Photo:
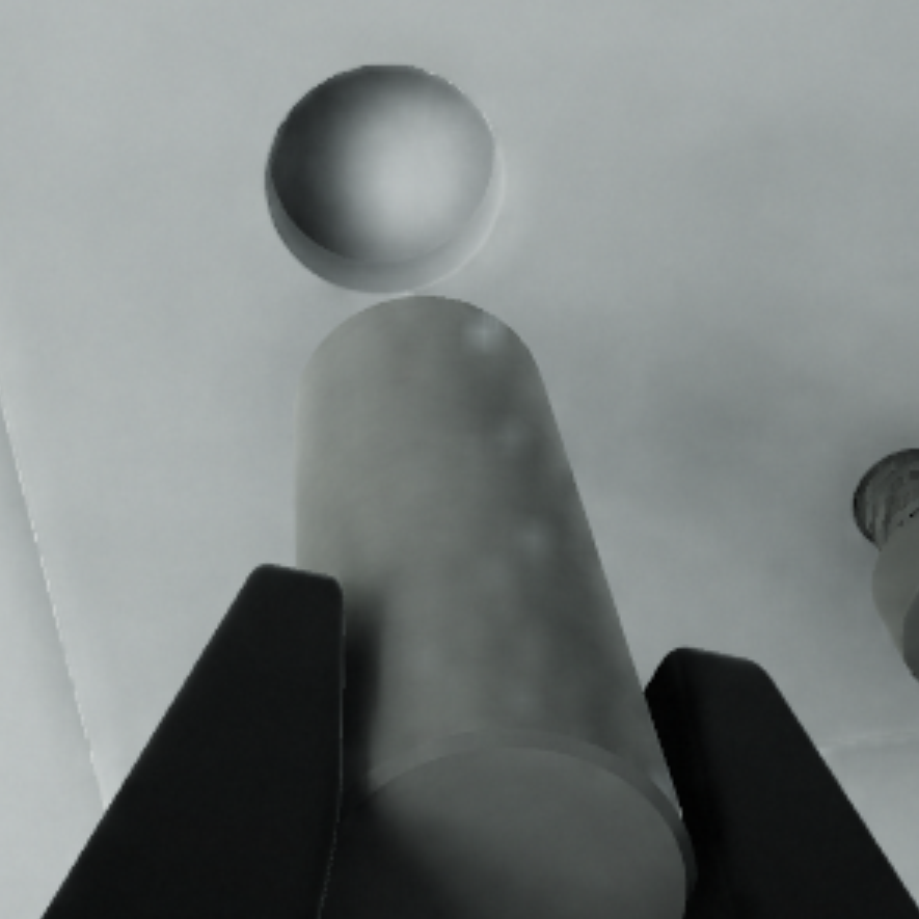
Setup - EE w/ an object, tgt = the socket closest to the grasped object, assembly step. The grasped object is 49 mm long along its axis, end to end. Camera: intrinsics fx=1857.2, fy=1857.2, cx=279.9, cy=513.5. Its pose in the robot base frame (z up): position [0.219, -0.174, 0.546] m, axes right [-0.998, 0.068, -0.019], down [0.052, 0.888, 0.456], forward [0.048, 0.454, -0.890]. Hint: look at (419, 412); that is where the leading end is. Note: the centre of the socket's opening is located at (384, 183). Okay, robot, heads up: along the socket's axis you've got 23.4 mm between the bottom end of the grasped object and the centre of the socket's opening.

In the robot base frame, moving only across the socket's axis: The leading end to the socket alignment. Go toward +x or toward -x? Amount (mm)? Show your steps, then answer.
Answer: Move to the right ≈ -0.6 mm, along [-1.00, -0.07, 0.00]
Move away from the viewer ≈ -8.0 mm, along [-0.07, 1.00, 0.00]
x: -0.6 × -1.0 + -8.0 × -0.07 = 1.2 mm
So: +x, 1.2 mm
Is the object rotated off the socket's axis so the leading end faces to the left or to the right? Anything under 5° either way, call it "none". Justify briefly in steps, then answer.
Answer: Leading end at (419, 412)
30 mm back along its center line: (458, 655)
If it were straight, that would be at (448, 658)
The difference has a component of 10.6 px to the right
At about 20.23 px/mm, that's 10.6 / 20.23 = 0.5 mm
Its tail end leans asin(0.5 / 30) = 1° that way, so its leading end points to the left
So: none
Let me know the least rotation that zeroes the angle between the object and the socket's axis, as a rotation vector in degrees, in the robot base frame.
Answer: [0, 1, 0]
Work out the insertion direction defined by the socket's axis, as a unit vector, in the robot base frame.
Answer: [0.00, 0.00, -1.00]
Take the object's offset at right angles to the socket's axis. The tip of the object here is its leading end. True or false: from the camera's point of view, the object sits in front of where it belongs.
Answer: False
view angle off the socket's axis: 17°
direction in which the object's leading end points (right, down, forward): [0.00, -0.45, 0.89]
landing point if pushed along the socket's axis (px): (404, 285)
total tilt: 1°
